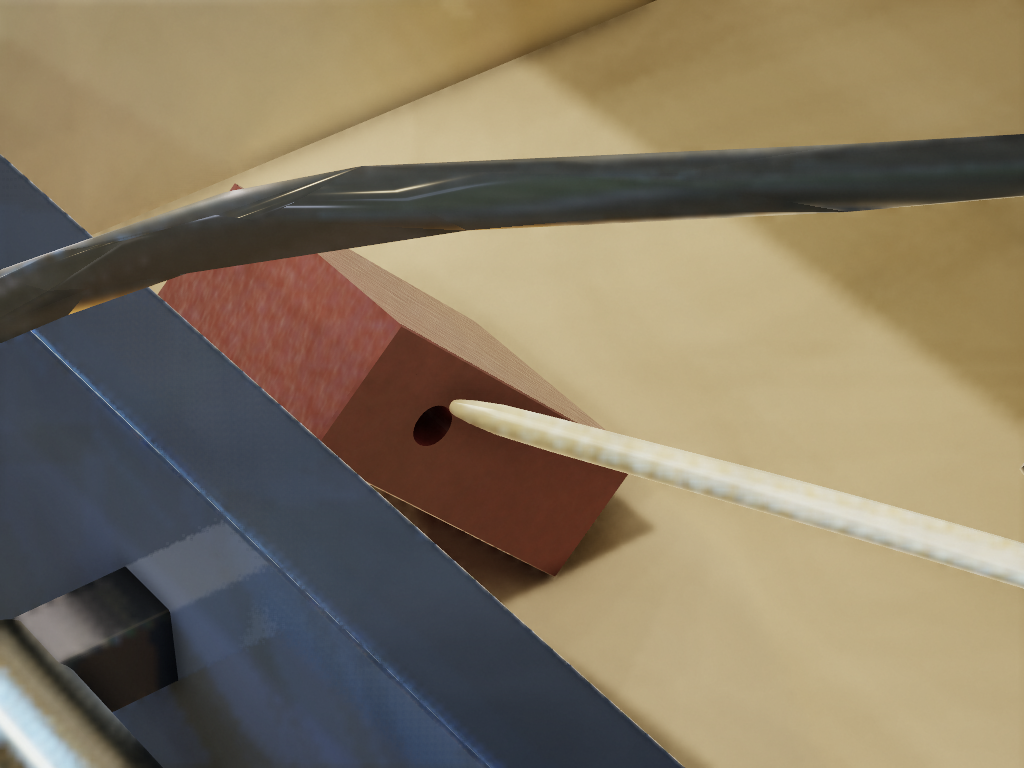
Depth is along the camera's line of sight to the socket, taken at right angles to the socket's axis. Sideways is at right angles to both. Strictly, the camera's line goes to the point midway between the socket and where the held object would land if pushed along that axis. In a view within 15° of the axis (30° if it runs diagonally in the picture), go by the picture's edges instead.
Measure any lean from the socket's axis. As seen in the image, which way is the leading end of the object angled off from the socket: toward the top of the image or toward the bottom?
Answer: bottom
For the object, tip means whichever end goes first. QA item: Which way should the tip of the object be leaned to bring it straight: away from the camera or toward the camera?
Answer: The tip should be leaned 18.8° toward the camera.
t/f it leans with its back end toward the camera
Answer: true
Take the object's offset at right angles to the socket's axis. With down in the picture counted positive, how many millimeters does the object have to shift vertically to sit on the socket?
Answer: 4.8 mm
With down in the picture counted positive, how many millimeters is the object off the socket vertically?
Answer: -4.8 mm
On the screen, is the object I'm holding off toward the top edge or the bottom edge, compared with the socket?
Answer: top
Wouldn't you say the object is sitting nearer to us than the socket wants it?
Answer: Yes
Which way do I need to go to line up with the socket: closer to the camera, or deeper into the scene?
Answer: Deeper into the scene.
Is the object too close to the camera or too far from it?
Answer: Too close
